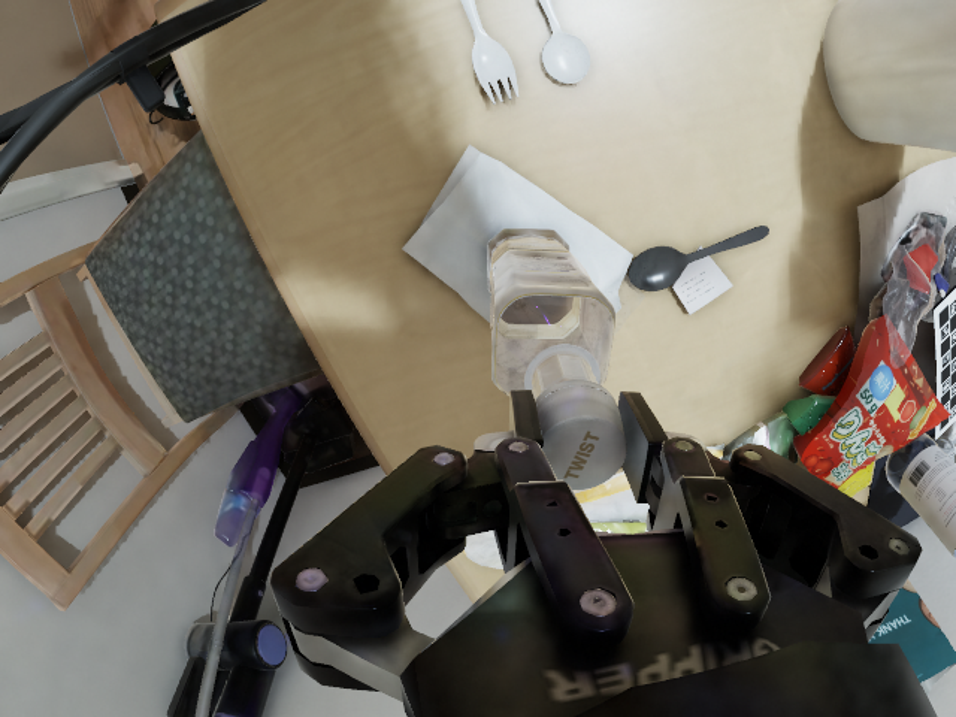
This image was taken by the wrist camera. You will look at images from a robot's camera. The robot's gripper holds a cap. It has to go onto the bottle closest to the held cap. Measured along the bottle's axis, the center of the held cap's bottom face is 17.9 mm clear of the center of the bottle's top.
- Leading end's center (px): (573, 419)
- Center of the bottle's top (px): (569, 404)
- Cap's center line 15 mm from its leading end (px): (579, 444)
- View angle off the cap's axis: 34.3°
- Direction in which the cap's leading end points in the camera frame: [0.03, -0.44, 0.90]
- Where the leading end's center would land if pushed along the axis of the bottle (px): (566, 394)
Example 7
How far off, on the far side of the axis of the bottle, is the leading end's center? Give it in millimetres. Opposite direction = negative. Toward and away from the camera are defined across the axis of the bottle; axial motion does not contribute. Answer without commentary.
-5
